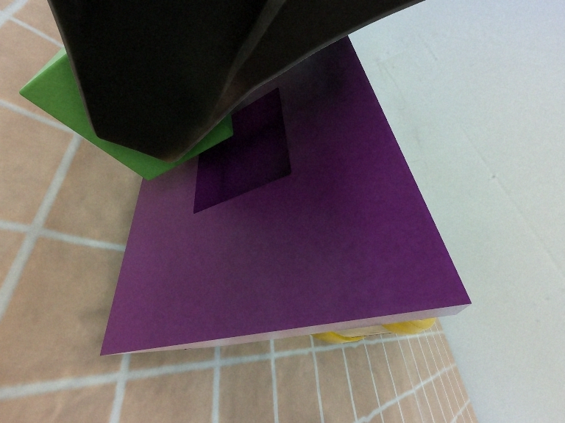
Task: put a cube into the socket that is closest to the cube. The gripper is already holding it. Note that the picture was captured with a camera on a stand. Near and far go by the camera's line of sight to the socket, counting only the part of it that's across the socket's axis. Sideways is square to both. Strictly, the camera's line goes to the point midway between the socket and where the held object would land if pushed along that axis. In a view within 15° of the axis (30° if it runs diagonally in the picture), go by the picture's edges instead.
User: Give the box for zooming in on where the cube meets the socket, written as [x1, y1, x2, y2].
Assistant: [100, 0, 370, 270]
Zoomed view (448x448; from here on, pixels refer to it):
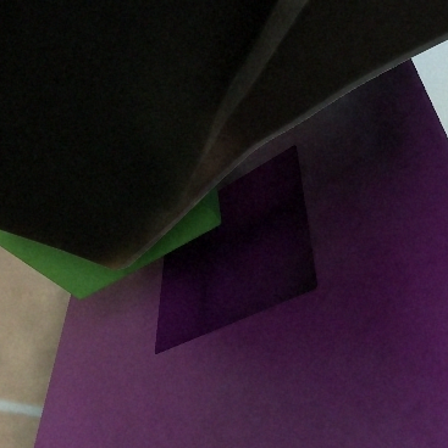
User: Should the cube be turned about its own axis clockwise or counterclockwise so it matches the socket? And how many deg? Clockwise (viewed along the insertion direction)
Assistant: clockwise, 9 degrees
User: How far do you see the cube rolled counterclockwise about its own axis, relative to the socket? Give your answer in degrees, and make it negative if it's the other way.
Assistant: 9
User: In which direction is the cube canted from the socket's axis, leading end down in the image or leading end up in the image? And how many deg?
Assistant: down, 8 degrees
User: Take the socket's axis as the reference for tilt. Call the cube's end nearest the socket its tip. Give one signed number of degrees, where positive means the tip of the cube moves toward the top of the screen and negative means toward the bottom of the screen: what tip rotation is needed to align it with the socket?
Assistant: 8
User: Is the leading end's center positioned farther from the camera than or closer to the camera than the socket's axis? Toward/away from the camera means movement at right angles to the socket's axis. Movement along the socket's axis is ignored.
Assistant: farther
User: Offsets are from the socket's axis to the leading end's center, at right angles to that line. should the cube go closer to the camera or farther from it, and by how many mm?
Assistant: closer to the camera, 19.9 mm
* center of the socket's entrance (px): (226, 247)
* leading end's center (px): (151, 214)
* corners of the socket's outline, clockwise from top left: (167, 221), (296, 140), (317, 287), (153, 359)
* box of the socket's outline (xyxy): [153, 140, 317, 359]
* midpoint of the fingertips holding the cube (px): (100, 174)
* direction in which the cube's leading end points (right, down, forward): [0.42, 0.49, 0.77]
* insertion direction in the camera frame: [0.51, 0.38, 0.77]
